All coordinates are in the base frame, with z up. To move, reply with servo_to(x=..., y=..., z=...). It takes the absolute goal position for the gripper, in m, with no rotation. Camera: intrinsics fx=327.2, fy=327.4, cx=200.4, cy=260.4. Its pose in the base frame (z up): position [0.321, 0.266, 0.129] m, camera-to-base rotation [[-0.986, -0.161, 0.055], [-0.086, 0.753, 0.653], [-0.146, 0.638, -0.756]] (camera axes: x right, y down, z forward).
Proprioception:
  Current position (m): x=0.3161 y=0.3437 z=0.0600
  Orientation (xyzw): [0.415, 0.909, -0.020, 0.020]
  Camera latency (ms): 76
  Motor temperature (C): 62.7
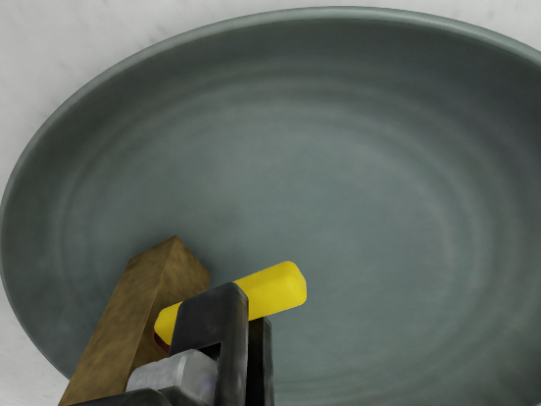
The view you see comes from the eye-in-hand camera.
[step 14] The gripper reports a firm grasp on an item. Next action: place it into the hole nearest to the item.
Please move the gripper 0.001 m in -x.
servo_to(x=0.3151, y=0.3437, z=0.0600)

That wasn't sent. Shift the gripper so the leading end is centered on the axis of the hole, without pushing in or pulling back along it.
servo_to(x=0.3130, y=0.3473, z=0.0589)

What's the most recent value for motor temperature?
62.7 C
